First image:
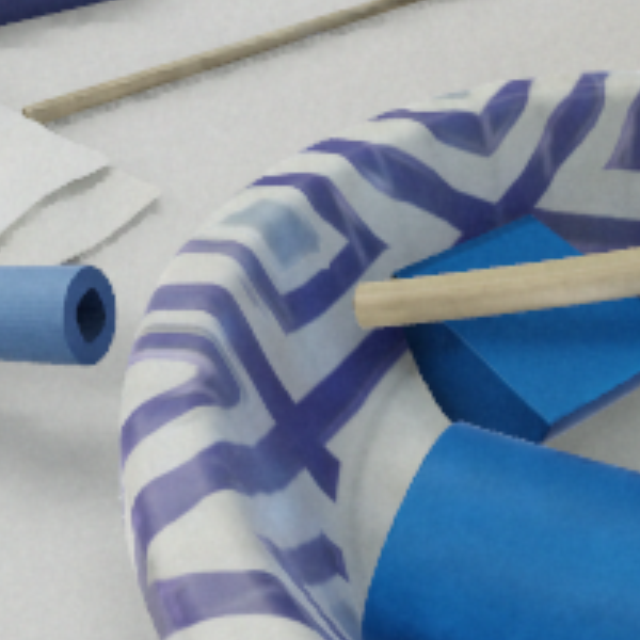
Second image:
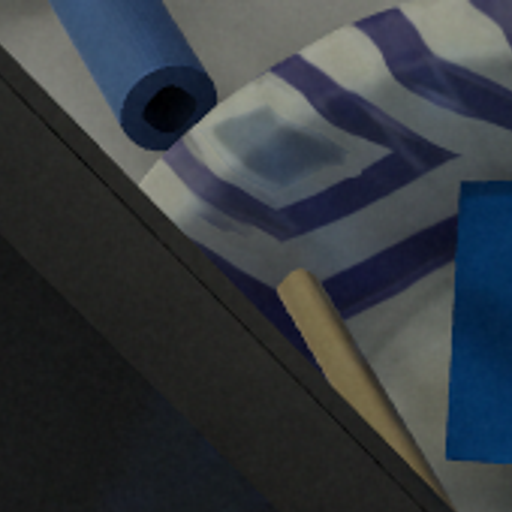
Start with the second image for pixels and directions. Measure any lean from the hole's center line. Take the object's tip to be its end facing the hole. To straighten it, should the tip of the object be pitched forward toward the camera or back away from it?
The tip should be pitched forward toward the camera.

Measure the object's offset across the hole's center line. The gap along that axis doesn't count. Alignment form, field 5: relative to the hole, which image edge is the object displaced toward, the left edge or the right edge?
Right edge

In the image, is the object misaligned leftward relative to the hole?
No
